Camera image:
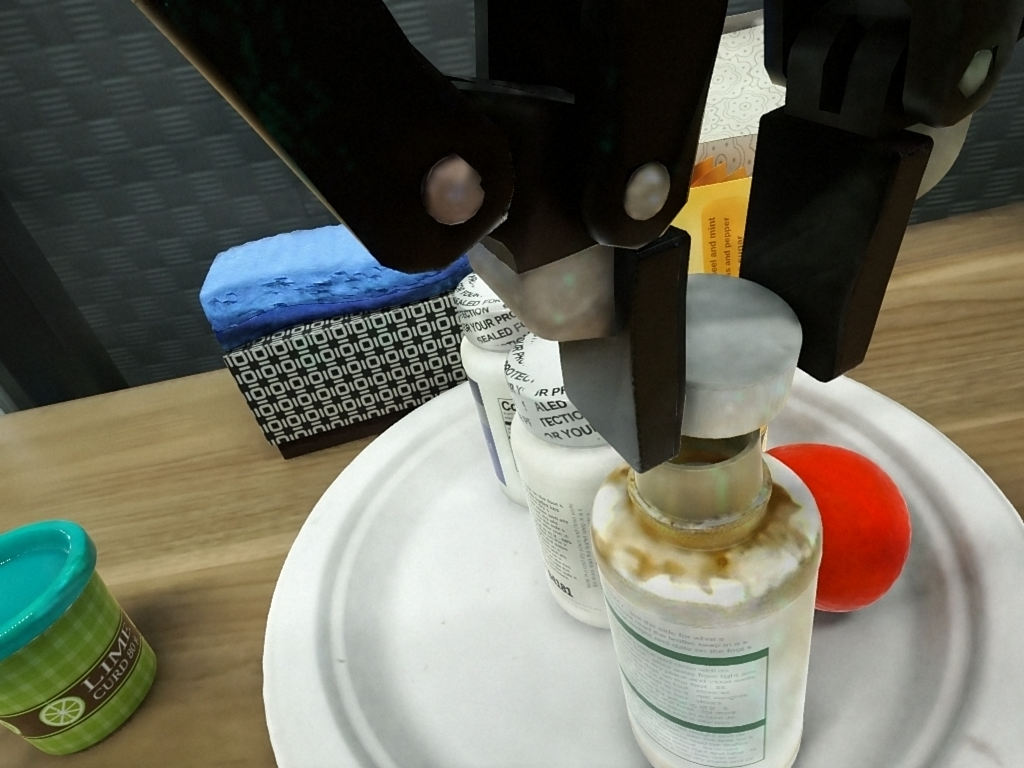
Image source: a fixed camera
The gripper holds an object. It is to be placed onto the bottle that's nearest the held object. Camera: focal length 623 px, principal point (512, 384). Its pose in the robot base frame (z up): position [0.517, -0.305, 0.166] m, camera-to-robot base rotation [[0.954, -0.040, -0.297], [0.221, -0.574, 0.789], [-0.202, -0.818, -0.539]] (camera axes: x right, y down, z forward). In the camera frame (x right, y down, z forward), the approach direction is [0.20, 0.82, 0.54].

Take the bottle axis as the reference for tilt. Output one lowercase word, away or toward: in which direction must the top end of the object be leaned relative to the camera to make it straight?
away

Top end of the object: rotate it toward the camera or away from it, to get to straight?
Away

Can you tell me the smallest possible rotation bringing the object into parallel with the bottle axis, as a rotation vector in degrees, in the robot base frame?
[-11, -8, 0]

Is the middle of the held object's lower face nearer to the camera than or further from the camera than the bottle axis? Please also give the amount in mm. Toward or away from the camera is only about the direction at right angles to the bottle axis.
1 mm further

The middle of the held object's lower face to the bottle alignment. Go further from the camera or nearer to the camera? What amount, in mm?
1 mm nearer

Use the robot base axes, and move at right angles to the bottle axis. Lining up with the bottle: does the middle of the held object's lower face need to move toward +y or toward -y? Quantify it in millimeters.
1 mm -y

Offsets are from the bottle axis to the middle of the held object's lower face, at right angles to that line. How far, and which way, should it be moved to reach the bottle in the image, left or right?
2 mm left

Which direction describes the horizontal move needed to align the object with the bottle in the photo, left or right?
Left

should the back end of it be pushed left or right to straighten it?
left

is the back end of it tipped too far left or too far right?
right

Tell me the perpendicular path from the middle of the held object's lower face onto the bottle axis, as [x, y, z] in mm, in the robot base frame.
[-1.5, -0.7, 0.0]

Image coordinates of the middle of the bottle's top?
(694, 427)

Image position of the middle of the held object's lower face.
(700, 375)

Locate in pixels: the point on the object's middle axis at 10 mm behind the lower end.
(708, 329)

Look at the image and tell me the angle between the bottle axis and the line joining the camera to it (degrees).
51

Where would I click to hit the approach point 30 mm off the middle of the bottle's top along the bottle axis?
(685, 267)

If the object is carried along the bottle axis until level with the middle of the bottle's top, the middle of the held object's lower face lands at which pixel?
(703, 424)
